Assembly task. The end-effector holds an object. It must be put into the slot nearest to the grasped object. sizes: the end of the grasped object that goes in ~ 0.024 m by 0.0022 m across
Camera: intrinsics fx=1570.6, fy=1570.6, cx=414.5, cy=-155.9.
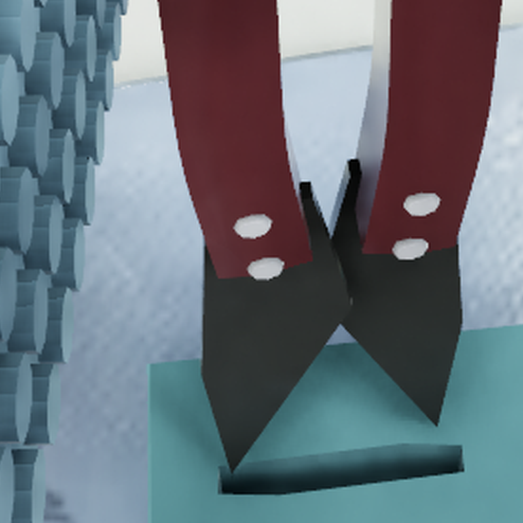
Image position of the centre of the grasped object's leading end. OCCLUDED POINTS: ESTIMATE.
(334, 443)
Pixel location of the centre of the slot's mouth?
(341, 469)
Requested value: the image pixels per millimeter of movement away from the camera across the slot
9.5
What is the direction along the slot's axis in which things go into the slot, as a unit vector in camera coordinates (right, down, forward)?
[-0.02, 0.71, 0.71]
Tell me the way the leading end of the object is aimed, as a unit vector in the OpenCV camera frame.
[-0.03, 0.71, 0.70]
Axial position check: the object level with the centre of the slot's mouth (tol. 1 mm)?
Yes
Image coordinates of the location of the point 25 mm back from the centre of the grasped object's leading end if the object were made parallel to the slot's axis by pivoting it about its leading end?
(331, 327)
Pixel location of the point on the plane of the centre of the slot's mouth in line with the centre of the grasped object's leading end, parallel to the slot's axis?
(334, 444)
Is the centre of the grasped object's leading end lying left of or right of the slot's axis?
Left
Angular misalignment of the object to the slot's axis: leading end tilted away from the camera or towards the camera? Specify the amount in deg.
0°
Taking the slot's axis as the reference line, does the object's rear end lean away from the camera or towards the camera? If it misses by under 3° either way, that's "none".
none
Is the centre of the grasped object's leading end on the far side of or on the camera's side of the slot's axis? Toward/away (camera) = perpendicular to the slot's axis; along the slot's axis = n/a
Far side
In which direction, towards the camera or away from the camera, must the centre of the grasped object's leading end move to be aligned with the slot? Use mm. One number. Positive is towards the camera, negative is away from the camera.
2.7
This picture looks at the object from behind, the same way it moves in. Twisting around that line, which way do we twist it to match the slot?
Clockwise.
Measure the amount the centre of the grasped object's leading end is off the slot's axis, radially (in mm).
2.8
